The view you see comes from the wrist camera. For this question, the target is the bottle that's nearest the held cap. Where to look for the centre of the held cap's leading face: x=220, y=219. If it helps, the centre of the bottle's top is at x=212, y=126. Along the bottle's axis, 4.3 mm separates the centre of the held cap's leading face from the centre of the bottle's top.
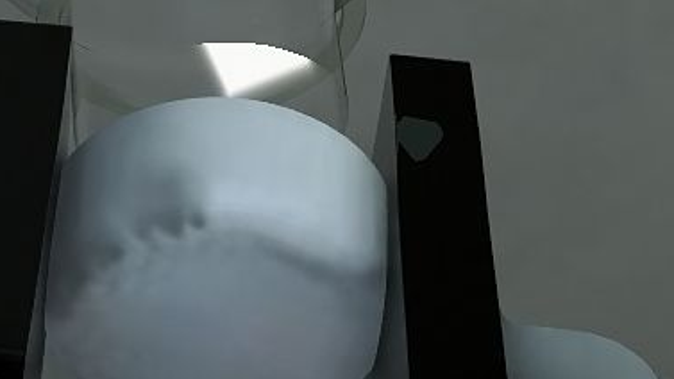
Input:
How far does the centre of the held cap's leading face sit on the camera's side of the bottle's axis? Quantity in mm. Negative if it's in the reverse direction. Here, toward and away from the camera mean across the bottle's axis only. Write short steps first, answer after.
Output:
Leading end at x=220, y=219, bottle at x=212, y=126
Gap along the axis ≈ 4.3 mm
Pushed straight on, it lands at x=215, y=176
Its miss has a component of 49.9 px further from the camera
Scale that way ≈ 6.86 px/mm
Offset = 49.9 / 6.86 = 7.3 mm
=> -7.3

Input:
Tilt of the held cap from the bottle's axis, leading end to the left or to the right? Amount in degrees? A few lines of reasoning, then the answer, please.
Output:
Leading end at x=220, y=219
10 mm back along its center line: x=217, y=314
If it were straight, that would be at x=231, y=328
The difference has a component of 12.7 px to the left
At about 12.76 px/mm, that's 12.7 / 12.76 = 1.0 mm
Its tail end leans asin(1.0 / 10) = 6° that way, so its leading end points to the right
=> Right, 6°

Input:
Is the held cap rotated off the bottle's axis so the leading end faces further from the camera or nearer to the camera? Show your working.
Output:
If it were straight, the held cap would be seen about 58° from end-on
It's seen about 47° from end-on
Its tail end leans 58 - 47 = 11° nearer to the camera, so its leading end points further from the camera
=> Further

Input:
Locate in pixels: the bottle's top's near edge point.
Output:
x=203, y=42

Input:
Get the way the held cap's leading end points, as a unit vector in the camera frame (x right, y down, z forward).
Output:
[0.01, -0.60, 0.80]

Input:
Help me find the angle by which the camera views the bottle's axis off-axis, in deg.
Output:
55°

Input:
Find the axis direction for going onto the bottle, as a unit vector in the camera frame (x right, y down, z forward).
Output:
[-0.10, -0.74, 0.67]
